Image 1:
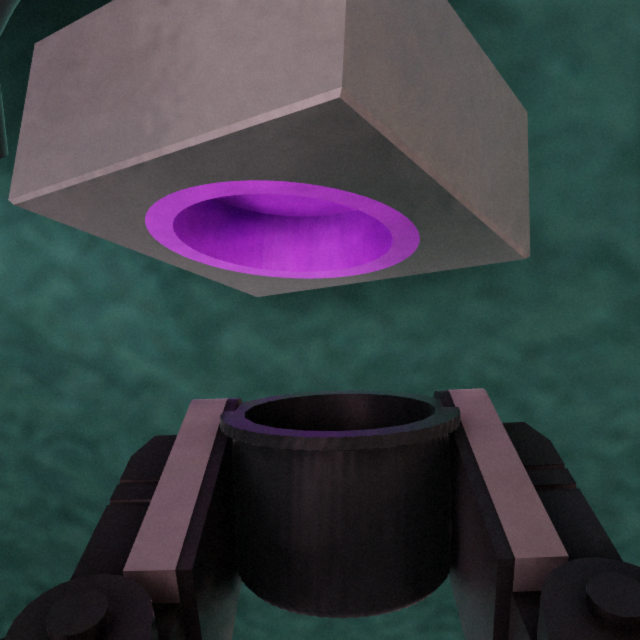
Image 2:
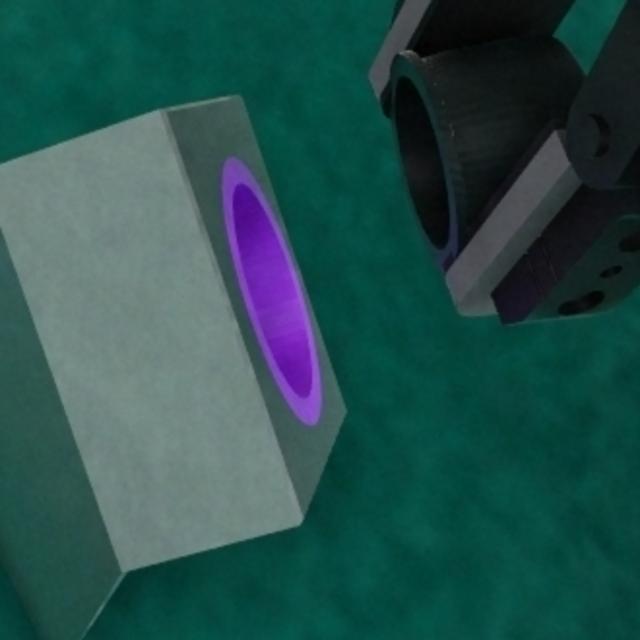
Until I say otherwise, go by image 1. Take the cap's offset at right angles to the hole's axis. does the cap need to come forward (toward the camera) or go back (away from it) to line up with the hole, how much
back, 5.9 mm
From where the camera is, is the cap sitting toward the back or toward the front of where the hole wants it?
front
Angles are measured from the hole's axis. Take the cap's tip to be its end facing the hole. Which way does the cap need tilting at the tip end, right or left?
Right
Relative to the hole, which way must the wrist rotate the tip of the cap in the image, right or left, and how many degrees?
Right, 5.0 degrees
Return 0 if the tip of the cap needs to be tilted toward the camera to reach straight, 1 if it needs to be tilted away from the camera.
1
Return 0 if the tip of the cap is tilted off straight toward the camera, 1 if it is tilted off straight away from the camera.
0
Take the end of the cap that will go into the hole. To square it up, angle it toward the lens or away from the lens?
Away from the lens
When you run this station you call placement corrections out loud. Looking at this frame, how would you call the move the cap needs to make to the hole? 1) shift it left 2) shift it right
1
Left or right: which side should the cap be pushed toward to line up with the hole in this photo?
left
